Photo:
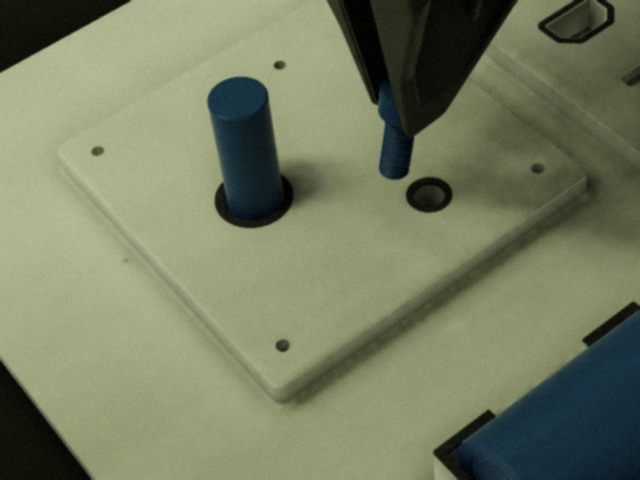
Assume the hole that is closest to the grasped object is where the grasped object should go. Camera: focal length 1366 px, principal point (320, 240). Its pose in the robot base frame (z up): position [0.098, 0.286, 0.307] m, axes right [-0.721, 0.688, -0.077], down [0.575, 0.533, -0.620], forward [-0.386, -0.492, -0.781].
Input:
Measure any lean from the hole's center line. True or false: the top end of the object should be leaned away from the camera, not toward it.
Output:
False

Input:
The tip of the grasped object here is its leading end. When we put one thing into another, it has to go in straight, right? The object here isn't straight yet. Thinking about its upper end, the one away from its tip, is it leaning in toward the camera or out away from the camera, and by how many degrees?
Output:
Out away from the camera, 7 degrees.

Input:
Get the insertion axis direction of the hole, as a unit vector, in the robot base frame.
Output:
[0.00, 0.00, -1.00]

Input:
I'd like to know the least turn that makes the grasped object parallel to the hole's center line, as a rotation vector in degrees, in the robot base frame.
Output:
[1, 10, 0]

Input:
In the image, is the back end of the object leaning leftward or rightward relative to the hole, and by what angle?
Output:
Rightward, 8°

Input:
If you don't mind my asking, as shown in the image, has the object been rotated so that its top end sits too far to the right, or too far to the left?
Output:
Its top end sits 8° too far to the right.

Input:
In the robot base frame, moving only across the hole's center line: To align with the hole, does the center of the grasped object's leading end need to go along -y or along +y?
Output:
+y

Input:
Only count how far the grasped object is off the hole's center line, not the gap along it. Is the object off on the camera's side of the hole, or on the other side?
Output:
the camera's side

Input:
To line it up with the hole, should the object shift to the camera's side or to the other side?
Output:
the other side

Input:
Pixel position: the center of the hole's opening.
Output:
(429, 194)

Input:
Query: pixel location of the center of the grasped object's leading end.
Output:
(393, 169)

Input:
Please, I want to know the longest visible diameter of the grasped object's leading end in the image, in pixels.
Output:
30 px

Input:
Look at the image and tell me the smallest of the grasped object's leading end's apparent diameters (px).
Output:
20 px

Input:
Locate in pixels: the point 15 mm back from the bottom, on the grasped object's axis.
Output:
(399, 127)

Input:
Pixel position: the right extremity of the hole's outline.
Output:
(445, 194)

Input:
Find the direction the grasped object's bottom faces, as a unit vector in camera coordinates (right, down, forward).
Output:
[-0.06, 0.70, 0.71]

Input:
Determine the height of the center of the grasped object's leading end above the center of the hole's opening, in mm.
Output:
13.9 mm

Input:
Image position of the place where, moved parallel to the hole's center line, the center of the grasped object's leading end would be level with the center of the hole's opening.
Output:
(395, 202)

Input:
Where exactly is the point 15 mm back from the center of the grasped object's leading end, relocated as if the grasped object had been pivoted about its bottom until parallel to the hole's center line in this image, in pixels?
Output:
(391, 131)
